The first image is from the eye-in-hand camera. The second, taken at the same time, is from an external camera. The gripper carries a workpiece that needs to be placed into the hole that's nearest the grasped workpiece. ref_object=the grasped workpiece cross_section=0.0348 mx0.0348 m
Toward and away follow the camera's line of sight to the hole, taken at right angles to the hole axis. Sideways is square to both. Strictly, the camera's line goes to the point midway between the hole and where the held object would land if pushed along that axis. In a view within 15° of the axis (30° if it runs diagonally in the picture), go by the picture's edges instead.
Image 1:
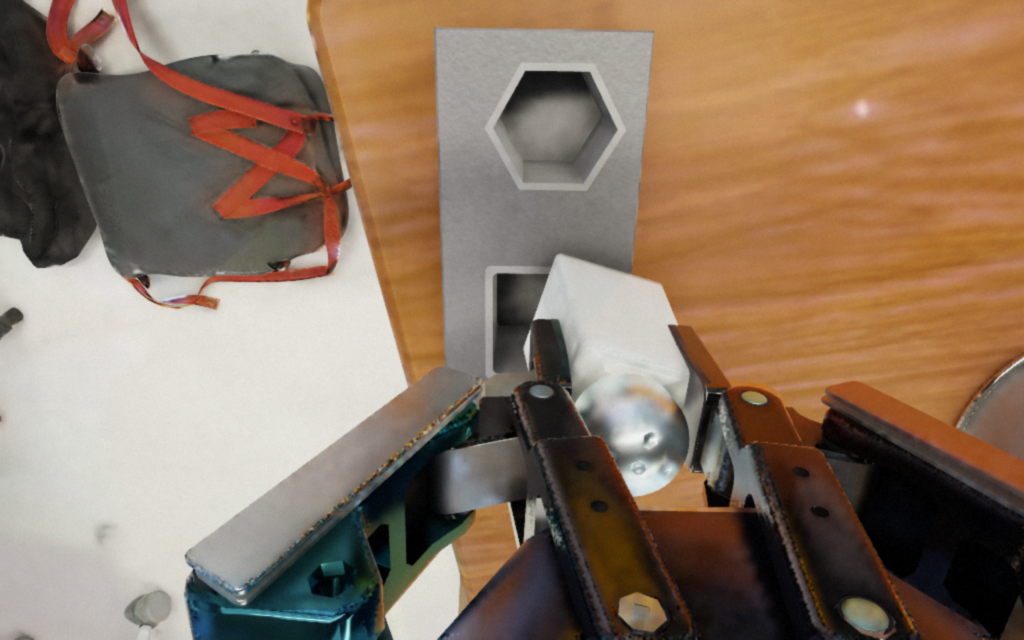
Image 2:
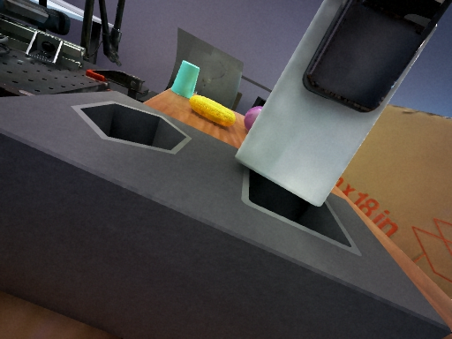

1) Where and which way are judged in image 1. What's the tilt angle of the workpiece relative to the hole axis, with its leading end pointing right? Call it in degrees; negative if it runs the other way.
-1
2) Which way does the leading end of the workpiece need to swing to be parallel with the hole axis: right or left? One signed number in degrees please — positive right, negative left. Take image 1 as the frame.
1
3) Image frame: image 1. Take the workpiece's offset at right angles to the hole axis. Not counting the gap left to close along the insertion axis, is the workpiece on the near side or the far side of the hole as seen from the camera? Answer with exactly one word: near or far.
near
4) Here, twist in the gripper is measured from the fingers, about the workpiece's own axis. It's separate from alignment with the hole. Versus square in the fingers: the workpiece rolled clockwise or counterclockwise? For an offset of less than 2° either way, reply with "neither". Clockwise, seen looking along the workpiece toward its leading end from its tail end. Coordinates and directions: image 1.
clockwise
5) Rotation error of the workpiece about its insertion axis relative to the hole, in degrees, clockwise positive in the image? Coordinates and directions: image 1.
+16
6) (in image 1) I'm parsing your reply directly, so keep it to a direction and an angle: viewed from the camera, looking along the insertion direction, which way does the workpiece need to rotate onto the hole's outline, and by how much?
counterclockwise 16°
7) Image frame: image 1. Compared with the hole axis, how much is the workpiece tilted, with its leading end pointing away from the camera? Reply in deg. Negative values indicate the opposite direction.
1
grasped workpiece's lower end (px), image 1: (590, 317)
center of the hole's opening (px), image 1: (547, 325)
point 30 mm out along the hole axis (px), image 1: (551, 369)
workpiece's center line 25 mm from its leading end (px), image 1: (601, 351)
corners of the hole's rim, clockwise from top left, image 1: (492, 273), (606, 275), (598, 375), (492, 373)
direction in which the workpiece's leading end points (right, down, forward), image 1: [-0.01, -0.39, 0.92]
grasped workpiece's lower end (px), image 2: (279, 171)
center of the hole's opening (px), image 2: (291, 195)
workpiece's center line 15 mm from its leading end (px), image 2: (298, 140)
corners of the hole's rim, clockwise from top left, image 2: (249, 159), (318, 191), (353, 248), (248, 201)
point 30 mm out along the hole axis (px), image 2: (342, 122)
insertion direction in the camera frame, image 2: [-0.41, 0.82, 0.40]
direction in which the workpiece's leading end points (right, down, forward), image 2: [-0.40, 0.83, 0.39]
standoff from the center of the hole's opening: 2.4 mm
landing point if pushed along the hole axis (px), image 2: (277, 175)
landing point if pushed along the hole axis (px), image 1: (590, 314)
